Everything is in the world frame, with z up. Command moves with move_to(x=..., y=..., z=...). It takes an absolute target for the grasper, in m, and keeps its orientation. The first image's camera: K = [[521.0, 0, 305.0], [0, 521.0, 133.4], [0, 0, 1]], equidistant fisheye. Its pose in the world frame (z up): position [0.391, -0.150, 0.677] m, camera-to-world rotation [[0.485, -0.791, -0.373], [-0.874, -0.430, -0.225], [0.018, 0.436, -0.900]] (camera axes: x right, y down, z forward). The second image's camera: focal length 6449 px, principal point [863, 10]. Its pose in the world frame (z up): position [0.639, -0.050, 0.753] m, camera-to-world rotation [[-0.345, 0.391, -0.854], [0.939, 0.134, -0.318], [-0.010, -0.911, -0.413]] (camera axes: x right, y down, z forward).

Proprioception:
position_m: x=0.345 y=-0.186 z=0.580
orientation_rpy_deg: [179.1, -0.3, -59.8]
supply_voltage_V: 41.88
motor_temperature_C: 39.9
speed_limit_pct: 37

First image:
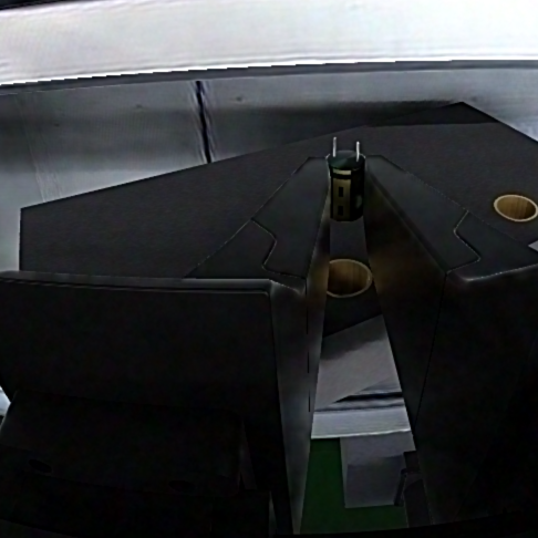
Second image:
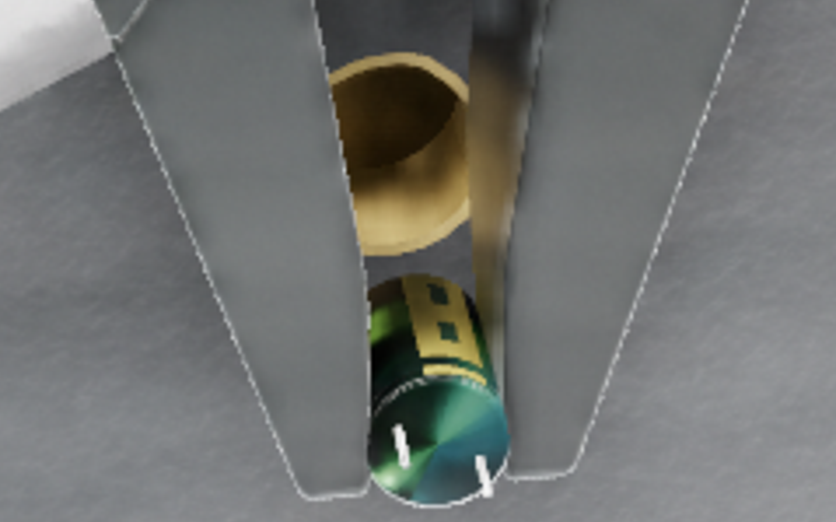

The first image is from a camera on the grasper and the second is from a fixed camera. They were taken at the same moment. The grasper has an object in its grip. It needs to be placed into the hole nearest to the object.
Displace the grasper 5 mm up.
move_to(x=0.345, y=-0.186, z=0.585)
